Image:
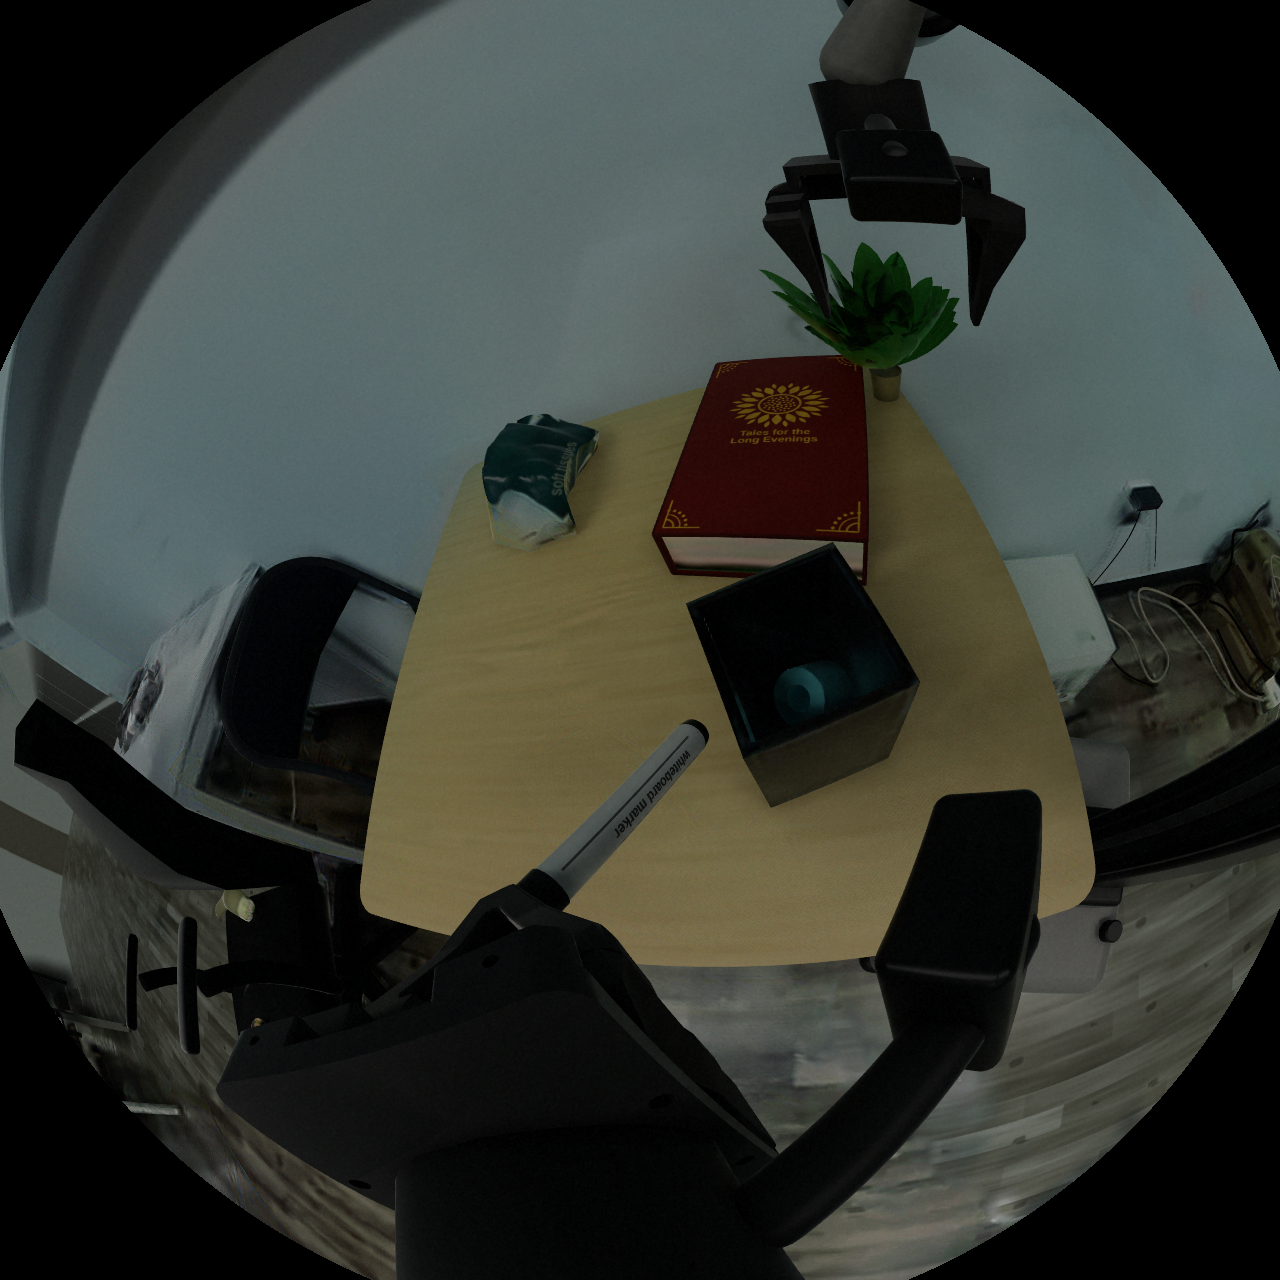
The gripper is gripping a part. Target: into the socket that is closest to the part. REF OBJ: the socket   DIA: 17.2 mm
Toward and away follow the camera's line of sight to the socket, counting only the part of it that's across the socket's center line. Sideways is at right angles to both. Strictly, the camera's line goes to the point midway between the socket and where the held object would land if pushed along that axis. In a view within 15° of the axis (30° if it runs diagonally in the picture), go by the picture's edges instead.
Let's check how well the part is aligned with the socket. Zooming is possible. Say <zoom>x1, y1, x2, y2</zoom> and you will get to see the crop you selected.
<zoom>560, 480, 940, 860</zoom>
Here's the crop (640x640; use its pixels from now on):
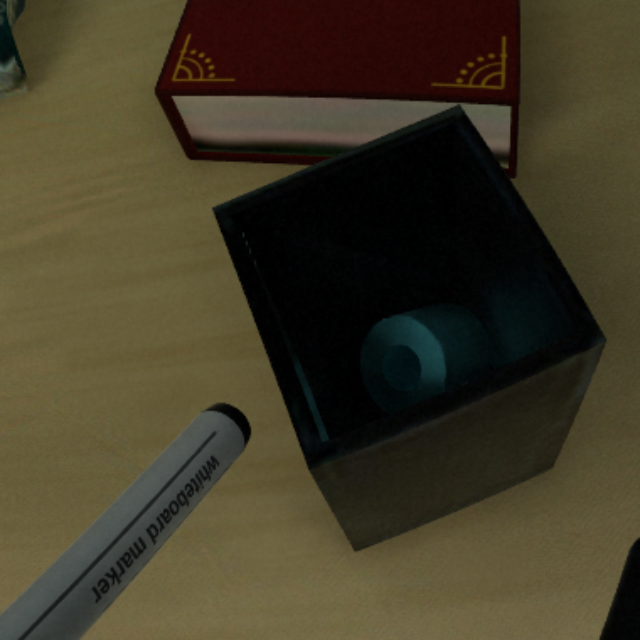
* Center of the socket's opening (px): (401, 367)
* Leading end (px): (229, 422)
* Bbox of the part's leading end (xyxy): [206, 400, 252, 444]
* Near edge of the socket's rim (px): (419, 361)
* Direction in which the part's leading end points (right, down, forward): [0.55, -0.39, 0.74]
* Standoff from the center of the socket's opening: 90.7 mm
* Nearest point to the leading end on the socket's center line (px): (224, 428)
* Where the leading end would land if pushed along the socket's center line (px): (406, 363)
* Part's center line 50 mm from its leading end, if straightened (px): (82, 467)
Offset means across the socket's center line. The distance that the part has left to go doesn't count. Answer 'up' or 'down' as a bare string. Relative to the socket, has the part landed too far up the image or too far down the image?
up
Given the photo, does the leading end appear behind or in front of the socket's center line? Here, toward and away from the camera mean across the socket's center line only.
In front
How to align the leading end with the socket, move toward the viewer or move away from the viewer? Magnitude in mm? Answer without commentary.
Away, 2.8 mm
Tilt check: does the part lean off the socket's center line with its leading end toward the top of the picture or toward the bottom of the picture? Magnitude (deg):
Up, 22 degrees
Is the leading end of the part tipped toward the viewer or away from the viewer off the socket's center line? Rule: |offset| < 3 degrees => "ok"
Away
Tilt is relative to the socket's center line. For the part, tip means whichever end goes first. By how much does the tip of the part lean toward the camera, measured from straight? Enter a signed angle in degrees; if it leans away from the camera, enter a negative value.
-8°
